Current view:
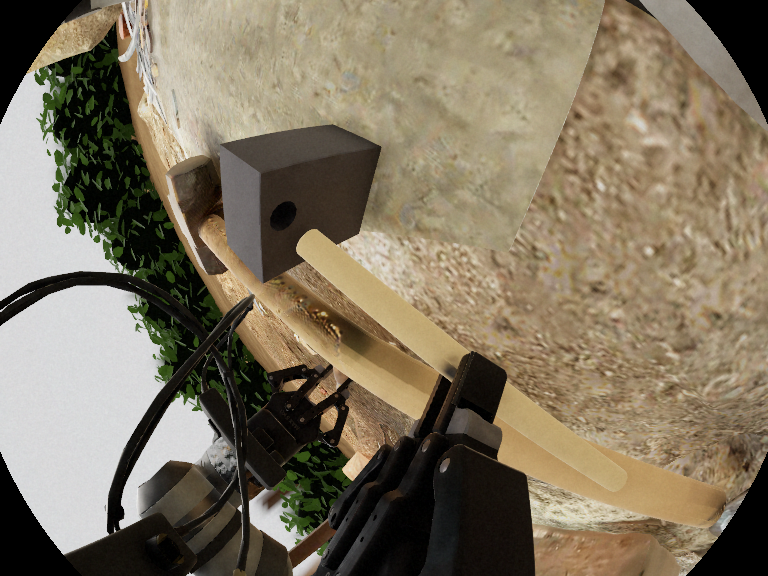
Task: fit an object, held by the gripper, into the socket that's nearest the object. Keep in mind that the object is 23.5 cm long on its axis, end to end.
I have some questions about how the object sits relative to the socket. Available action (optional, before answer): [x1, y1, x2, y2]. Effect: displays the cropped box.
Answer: [210, 170, 390, 350]
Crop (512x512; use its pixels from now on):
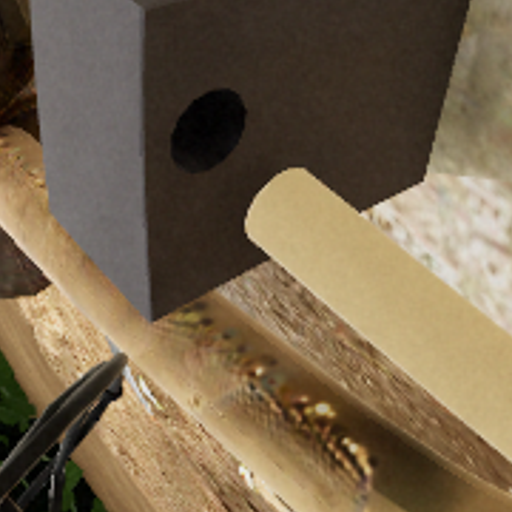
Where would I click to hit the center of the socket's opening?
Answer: (209, 131)
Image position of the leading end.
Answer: (270, 198)
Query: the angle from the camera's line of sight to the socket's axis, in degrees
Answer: 48 degrees
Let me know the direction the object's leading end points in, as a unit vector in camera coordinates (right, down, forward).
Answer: [-0.78, -0.62, 0.07]
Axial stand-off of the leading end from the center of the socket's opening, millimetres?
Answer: 13 mm
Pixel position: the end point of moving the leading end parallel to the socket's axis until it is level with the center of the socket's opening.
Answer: (221, 157)
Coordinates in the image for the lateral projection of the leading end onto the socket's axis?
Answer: (258, 172)
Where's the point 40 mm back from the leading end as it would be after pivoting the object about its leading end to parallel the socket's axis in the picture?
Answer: (452, 348)
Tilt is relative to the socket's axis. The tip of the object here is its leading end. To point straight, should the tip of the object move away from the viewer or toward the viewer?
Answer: away
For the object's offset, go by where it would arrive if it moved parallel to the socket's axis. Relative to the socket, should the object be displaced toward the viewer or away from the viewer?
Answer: Toward the viewer
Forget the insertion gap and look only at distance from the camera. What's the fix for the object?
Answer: Move it toward the camera.
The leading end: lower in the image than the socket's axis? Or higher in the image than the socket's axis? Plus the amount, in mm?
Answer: lower, 2 mm
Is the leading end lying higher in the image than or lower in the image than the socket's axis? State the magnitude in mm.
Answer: lower, 2 mm
